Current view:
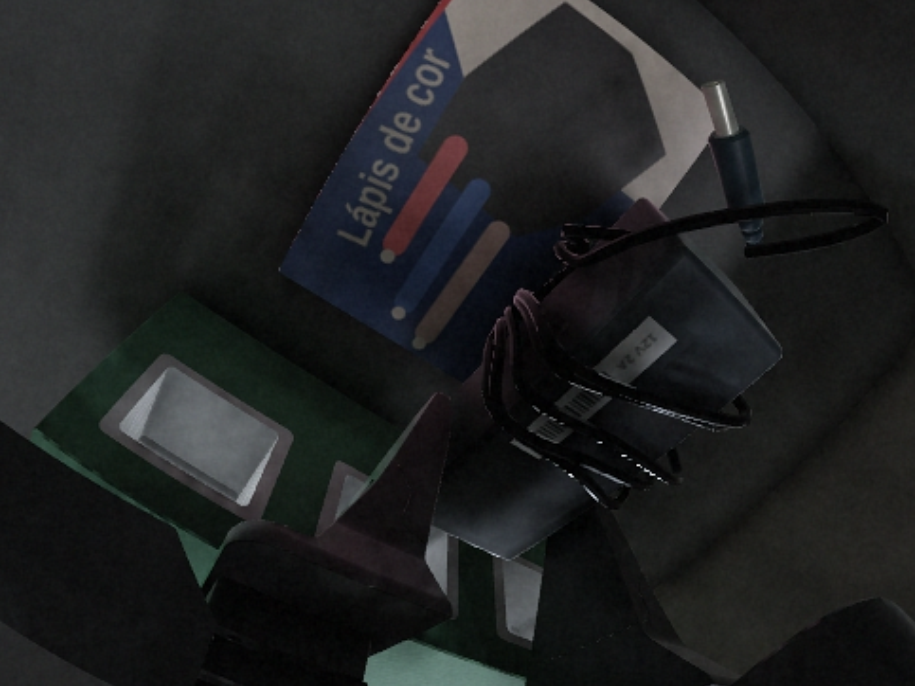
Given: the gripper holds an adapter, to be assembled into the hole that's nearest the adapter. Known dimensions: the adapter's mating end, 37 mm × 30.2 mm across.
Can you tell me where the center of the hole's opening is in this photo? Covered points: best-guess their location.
(394, 538)
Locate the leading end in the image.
(460, 498)
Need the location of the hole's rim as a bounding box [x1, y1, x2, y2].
[326, 472, 447, 606]
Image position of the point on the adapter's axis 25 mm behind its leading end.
(517, 451)
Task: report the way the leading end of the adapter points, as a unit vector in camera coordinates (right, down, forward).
[-0.56, 0.63, 0.53]
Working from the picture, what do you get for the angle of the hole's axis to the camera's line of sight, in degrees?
49°
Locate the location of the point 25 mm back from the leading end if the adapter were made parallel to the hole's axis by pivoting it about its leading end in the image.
(518, 443)
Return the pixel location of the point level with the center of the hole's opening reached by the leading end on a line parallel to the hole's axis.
(423, 531)
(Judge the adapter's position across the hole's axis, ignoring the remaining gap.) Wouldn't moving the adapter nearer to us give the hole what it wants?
Yes
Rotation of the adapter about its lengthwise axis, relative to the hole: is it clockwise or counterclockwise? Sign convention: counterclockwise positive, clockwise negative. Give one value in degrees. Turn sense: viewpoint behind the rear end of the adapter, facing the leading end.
1
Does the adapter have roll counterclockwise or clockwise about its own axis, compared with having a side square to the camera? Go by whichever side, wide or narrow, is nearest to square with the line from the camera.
Counterclockwise
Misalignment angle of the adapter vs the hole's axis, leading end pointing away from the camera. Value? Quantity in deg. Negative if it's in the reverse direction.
7
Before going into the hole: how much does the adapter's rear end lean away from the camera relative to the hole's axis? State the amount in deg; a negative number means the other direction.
-7
